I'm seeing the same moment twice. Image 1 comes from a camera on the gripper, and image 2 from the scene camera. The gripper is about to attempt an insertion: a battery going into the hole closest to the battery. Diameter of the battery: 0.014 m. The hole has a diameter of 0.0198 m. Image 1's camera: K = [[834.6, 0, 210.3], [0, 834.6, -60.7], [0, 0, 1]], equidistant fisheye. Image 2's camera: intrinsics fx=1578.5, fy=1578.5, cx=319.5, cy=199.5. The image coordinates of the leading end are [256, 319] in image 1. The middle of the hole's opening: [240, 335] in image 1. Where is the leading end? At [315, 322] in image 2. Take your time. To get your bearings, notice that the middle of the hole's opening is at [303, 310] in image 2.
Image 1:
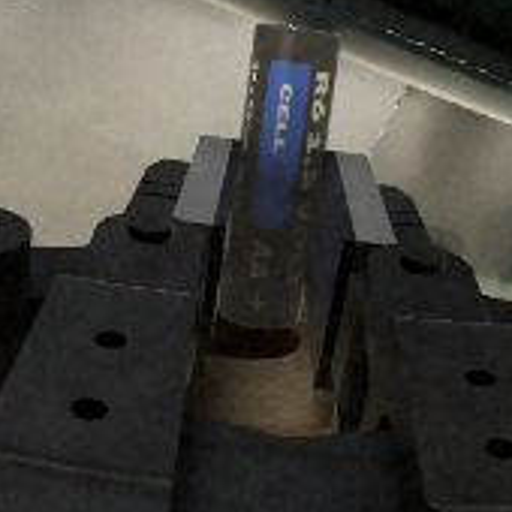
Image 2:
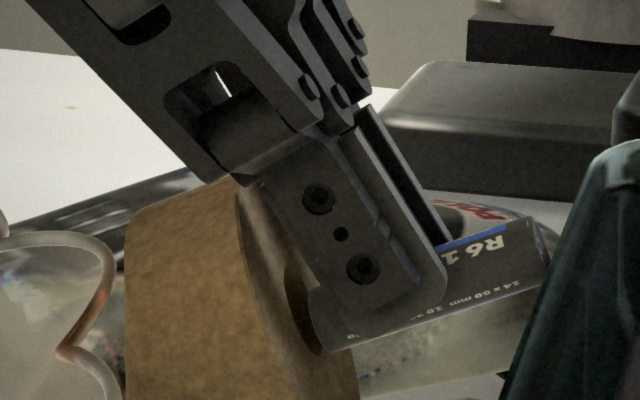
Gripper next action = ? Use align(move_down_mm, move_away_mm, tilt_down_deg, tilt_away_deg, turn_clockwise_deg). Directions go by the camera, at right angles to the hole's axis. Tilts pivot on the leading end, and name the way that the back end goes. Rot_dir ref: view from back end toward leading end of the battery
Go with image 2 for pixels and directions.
align(-3.2, 1.6, -1, 1, 0)
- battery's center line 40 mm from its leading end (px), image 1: [291, 85]
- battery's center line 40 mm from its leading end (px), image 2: [498, 262]
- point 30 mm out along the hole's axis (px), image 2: [437, 262]
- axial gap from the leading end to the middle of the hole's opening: 2 mm
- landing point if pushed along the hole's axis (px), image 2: [306, 325]
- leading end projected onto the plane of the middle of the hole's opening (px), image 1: [255, 330]
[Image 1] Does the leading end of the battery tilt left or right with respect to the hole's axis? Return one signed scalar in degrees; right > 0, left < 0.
-1
